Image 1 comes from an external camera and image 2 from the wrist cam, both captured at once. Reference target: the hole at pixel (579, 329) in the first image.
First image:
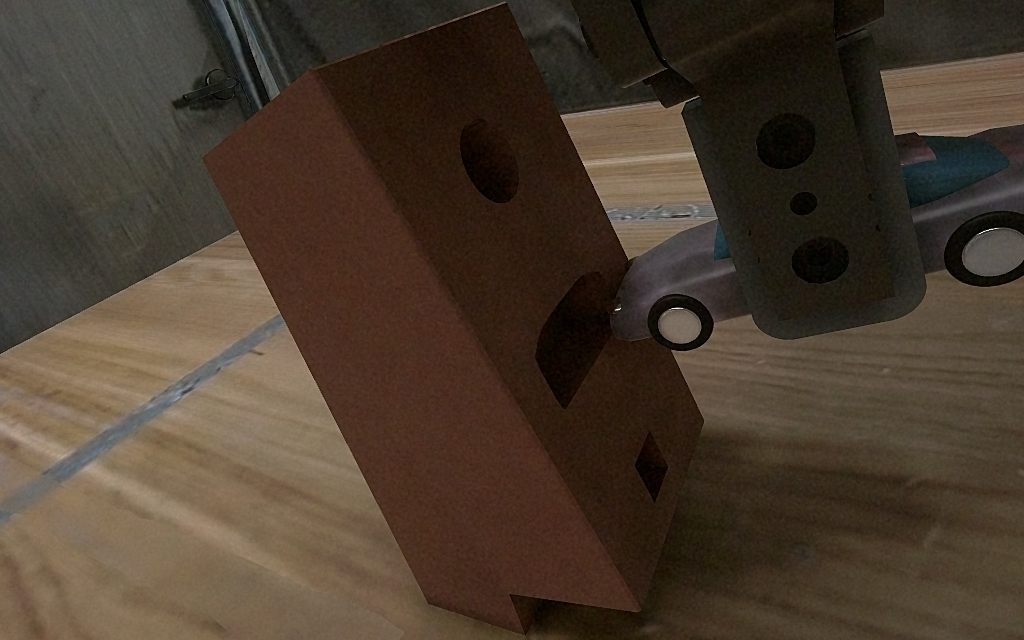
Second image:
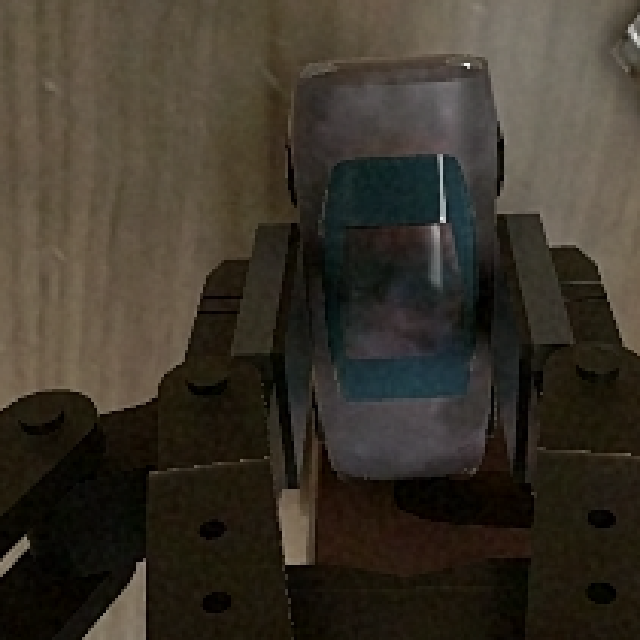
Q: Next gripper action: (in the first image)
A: Tilt the held object's rear end 2° down in the image and 9° toward the camera, pivoting on its leading end. Move the held object 3.8 mm down in the image and 13.0 mm toward the camera. Then push it straight in.
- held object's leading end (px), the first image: [616, 300]
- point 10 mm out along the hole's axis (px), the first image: [627, 319]
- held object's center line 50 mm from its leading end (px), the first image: [908, 220]
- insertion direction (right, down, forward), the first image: [-0.76, 0.18, 0.63]
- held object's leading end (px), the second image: [407, 475]
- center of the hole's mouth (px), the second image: [483, 497]
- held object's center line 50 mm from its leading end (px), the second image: [397, 213]
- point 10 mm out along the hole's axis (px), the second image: [493, 454]
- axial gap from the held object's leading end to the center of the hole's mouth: 1.7 mm
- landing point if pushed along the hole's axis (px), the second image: [405, 482]
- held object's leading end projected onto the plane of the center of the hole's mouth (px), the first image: [609, 302]
